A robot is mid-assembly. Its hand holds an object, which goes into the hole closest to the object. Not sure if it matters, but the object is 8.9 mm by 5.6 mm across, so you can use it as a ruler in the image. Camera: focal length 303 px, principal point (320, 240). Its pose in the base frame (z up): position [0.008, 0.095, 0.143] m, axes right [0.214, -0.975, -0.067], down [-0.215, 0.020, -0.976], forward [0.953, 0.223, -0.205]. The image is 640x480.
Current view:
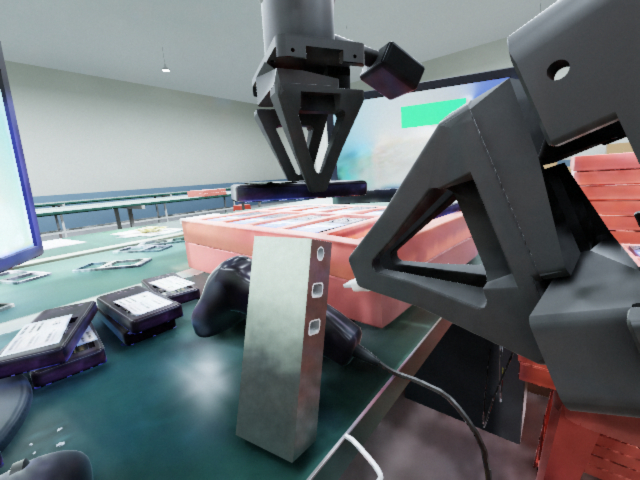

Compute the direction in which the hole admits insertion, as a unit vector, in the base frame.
[0.30, 0.96, 0.00]

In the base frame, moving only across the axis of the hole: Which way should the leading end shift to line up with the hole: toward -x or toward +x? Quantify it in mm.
+x, 1.1 mm

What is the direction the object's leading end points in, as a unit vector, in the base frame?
[0.53, 0.82, -0.24]

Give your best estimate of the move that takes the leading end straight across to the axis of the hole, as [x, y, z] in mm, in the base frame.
[1.1, -0.3, -6.2]

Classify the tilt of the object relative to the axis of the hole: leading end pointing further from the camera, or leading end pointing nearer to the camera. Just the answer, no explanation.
Further

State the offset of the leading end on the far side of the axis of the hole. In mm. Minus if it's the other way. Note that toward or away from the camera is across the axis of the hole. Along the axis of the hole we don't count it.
-3.5

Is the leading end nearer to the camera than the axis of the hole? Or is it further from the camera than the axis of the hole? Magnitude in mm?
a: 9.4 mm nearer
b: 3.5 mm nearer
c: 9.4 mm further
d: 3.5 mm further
b

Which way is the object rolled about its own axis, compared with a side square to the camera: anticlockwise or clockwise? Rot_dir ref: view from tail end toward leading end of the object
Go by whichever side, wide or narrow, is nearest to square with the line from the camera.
Anticlockwise

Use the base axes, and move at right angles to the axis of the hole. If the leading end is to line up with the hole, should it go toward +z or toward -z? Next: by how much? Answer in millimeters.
-z, 6.2 mm

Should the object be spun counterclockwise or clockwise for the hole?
Clockwise

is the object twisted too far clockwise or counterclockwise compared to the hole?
counterclockwise
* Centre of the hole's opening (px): (317, 290)
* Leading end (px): (347, 283)
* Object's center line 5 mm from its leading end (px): (354, 283)
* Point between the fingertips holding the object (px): (361, 268)
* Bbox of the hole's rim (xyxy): [312, 283, 322, 296]
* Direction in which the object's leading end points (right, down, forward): [-0.67, 0.13, 0.73]
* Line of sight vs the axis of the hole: 60.8°
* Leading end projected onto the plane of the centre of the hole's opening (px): (315, 279)
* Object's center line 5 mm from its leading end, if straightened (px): (356, 284)
